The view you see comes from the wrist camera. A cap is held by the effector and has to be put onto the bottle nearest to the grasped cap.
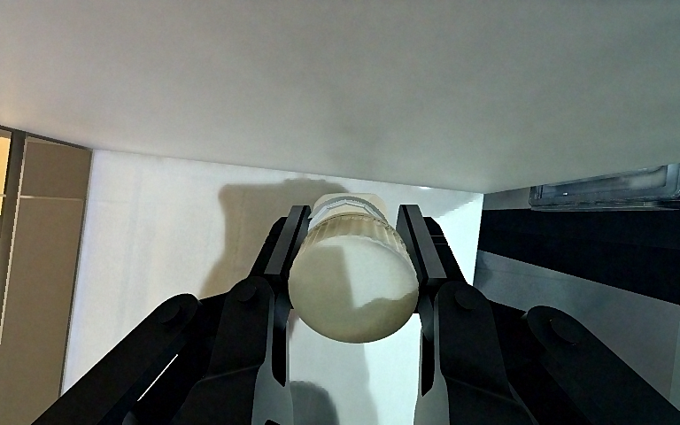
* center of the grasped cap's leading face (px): (353, 261)
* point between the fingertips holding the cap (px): (353, 228)
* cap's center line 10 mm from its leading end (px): (352, 277)
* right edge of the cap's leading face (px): (407, 263)
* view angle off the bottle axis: 8°

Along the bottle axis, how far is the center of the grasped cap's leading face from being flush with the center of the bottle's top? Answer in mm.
Can't tell exactly from nearly end-on: about 0 to 11 mm. A side view would settle it.
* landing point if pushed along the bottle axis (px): (353, 257)
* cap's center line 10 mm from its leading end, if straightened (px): (353, 268)

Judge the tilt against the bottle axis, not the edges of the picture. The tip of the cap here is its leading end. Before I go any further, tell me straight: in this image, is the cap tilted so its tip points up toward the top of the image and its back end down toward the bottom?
Yes

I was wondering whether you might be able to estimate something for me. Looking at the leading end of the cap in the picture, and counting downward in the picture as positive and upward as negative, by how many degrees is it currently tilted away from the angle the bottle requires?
-18°

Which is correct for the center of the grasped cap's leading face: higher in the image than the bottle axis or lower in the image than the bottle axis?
lower
